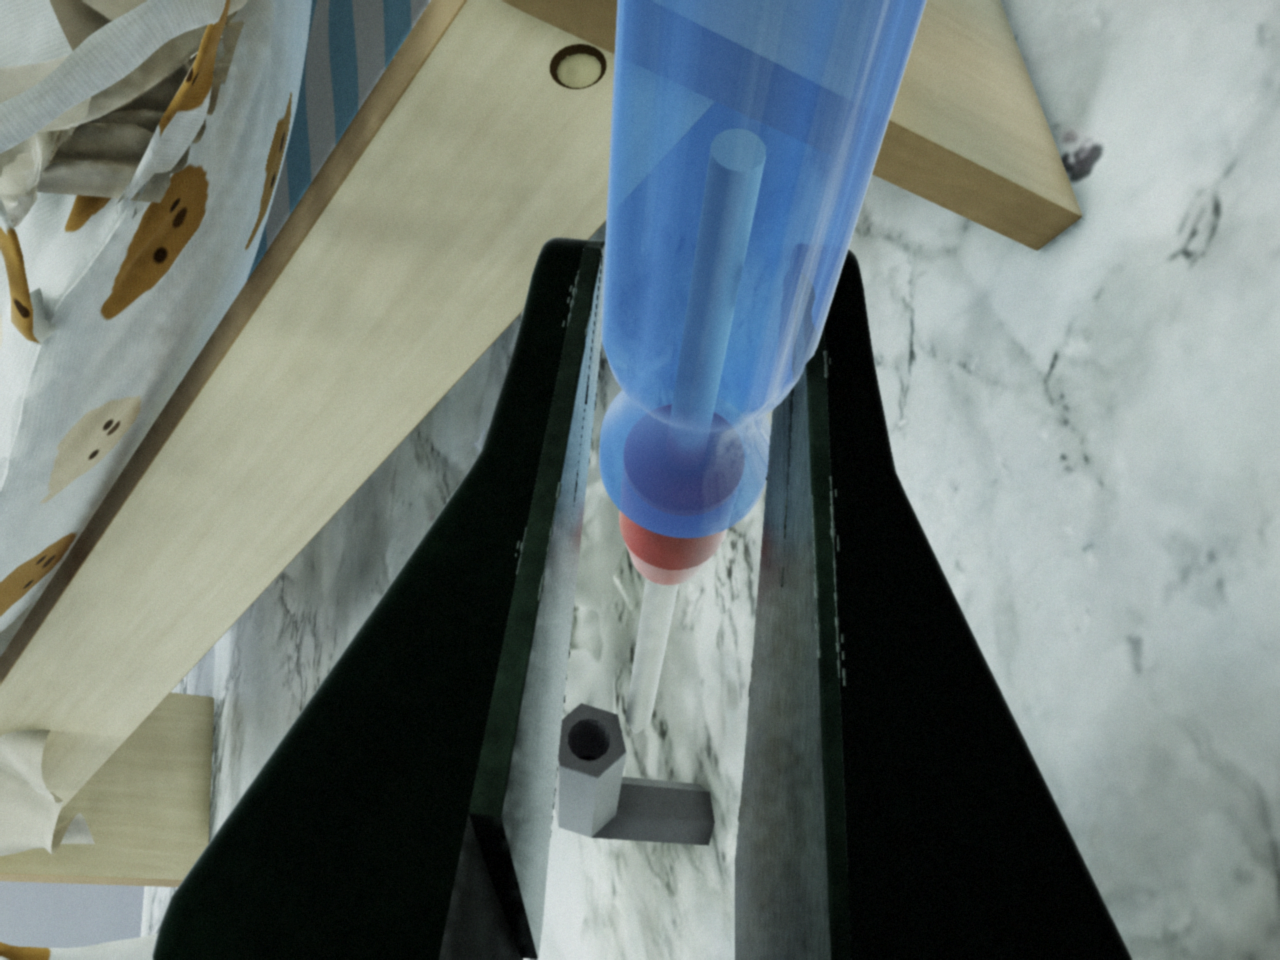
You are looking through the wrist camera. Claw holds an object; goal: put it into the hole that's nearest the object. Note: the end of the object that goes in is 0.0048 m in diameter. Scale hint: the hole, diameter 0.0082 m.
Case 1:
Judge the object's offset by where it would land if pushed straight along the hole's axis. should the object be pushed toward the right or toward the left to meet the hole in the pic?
toward the left
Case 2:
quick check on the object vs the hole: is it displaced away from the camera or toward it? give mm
away from the camera, 2.4 mm
